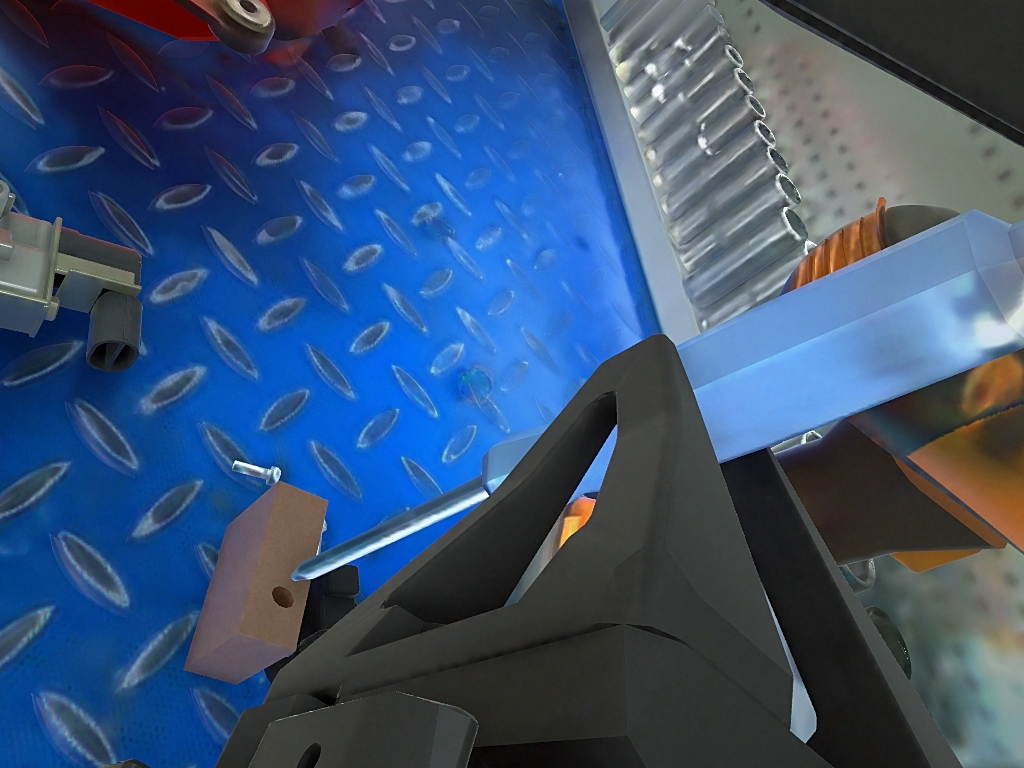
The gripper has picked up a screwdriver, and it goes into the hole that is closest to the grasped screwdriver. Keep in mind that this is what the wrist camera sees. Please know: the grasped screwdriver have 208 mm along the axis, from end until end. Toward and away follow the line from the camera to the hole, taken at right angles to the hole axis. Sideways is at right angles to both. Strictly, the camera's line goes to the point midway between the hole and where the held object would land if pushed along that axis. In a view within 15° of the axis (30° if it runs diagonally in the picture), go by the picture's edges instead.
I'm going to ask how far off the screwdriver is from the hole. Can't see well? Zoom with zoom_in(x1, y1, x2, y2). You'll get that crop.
zoom_in(240, 550, 340, 650)
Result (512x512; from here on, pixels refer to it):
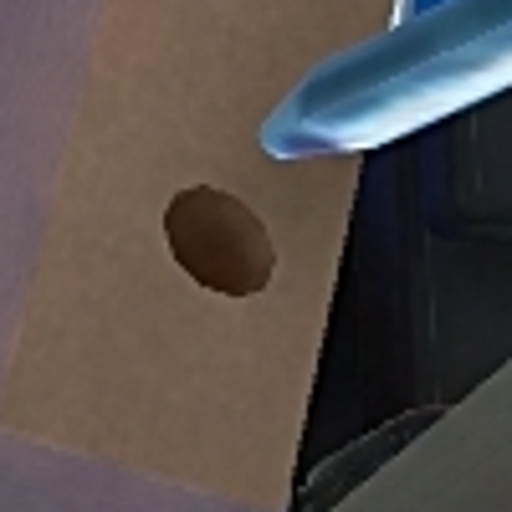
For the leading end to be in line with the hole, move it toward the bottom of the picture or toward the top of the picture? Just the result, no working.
Down
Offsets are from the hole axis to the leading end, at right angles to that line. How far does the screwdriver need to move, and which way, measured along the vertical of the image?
3.0 mm toward the bottom
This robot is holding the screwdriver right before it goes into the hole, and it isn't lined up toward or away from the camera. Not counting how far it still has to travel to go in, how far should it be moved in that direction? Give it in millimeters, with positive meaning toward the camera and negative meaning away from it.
+2.5 mm
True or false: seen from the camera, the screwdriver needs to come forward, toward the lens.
True
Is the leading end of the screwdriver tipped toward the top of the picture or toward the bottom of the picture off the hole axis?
Up
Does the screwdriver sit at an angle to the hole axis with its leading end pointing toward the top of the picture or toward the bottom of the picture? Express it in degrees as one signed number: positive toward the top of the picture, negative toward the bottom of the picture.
6
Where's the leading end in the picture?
(275, 139)
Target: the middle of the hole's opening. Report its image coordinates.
(219, 241)
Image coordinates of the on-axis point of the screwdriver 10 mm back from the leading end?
(365, 101)
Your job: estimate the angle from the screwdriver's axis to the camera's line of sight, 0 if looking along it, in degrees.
30°
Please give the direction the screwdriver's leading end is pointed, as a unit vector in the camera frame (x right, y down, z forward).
[-0.66, 0.36, 0.66]
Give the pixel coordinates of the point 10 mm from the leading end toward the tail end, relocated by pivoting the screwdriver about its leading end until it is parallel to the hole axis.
(359, 80)
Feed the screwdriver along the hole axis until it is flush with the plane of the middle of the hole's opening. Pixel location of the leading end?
(224, 175)
